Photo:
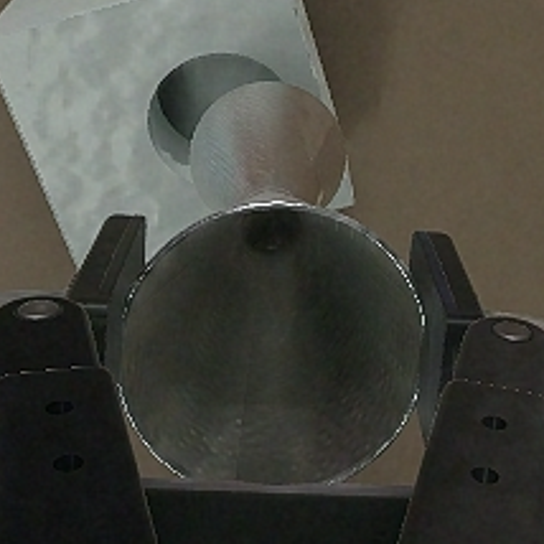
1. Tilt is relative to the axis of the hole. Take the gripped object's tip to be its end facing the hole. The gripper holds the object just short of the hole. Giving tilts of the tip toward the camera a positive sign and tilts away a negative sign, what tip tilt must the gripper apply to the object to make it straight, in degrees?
+12°

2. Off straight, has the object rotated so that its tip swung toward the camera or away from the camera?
Away from the camera

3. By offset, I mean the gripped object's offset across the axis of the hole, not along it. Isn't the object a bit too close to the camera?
Yes

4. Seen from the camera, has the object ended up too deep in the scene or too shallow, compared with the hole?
Too shallow

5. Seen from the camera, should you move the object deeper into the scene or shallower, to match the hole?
Deeper

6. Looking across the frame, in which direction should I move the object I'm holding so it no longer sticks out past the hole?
To the left.

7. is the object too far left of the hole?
no

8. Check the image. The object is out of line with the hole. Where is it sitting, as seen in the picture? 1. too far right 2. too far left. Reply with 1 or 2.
1
